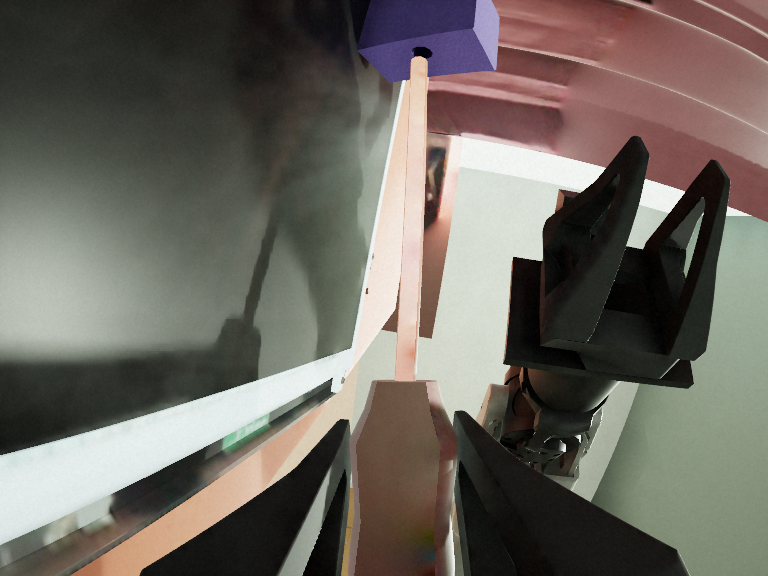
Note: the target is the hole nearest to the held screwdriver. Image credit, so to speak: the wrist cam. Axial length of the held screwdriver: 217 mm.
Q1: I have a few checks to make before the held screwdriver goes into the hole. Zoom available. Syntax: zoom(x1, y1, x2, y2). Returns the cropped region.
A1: zoom(360, 30, 470, 140)
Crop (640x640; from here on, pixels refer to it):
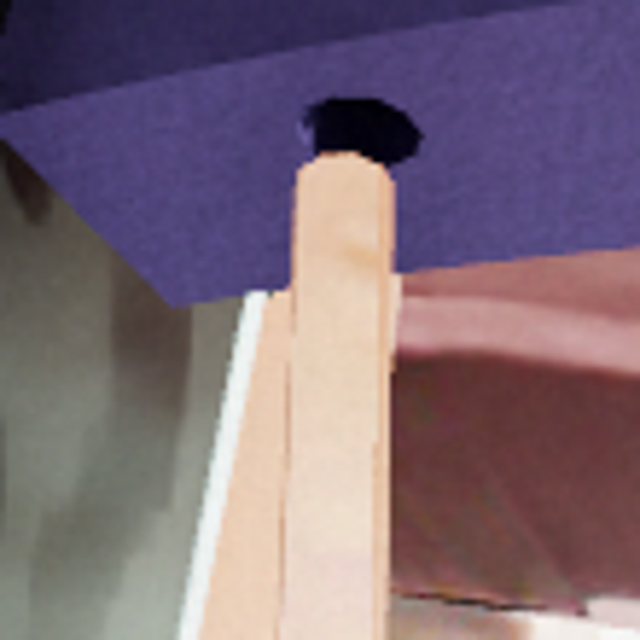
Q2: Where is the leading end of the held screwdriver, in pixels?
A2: (343, 184)
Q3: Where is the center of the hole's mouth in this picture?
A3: (358, 133)
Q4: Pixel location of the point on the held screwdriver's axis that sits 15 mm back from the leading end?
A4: (345, 363)
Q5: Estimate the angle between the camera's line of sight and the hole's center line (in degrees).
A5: 53°
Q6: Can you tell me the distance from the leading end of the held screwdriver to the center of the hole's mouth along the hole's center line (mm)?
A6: 7 mm
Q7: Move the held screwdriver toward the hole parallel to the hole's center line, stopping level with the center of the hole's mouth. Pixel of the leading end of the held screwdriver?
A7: (358, 100)
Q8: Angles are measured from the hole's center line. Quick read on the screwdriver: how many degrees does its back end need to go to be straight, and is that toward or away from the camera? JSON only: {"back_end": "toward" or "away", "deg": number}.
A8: {"back_end": "away", "deg": 9}
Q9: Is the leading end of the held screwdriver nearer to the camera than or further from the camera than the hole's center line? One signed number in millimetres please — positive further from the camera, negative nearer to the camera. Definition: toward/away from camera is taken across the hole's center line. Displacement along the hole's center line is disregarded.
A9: -4
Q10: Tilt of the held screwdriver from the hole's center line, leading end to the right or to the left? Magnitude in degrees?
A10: left, 8°
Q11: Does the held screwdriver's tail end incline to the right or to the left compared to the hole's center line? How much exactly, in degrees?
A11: right, 8°
